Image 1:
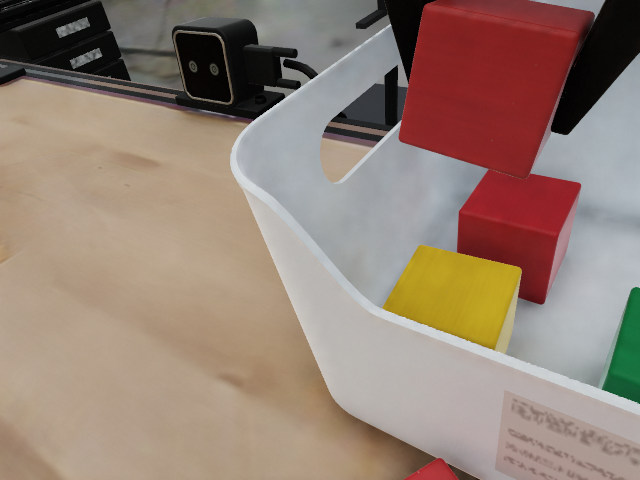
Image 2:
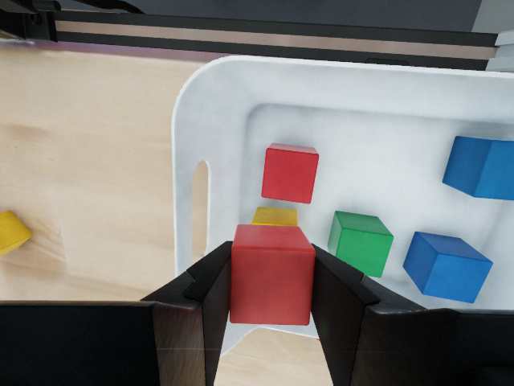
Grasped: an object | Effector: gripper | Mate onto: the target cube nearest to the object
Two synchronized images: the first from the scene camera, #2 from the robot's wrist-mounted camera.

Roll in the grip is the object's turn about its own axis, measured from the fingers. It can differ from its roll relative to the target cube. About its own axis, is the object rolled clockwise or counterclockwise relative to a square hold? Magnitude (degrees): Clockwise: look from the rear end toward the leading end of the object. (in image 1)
clockwise, 1 degree
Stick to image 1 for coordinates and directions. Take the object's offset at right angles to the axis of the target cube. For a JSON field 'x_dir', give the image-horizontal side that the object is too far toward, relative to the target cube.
right
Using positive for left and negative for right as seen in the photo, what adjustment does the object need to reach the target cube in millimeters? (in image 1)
+3.8 mm
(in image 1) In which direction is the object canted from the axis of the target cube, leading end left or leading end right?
left
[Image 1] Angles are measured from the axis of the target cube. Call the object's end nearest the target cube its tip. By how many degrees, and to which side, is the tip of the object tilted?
11° to the left
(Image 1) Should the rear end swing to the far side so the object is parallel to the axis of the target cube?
no
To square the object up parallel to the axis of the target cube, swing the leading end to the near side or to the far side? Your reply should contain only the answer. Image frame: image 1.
far side
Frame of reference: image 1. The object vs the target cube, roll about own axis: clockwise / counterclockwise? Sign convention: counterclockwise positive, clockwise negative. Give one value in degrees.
-1
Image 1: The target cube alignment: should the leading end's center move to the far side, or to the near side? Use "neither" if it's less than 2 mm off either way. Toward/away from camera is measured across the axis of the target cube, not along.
near side
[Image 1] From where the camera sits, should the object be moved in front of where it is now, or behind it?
in front
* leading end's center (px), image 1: [476, 140]
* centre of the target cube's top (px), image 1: [452, 288]
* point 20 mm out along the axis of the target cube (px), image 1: [454, 229]
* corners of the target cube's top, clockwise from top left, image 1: [418, 241], [523, 265], [495, 347], [377, 311]
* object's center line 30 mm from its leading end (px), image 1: [514, 7]
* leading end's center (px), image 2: [267, 254]
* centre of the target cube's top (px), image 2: [273, 245]
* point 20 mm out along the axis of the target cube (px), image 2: [269, 263]
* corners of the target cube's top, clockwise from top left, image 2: [250, 222], [298, 225], [295, 267], [249, 263]
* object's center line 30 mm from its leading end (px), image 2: [271, 288]
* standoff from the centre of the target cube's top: 0.0362 m
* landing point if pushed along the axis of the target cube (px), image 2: [273, 223]
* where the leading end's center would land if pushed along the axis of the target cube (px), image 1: [468, 252]
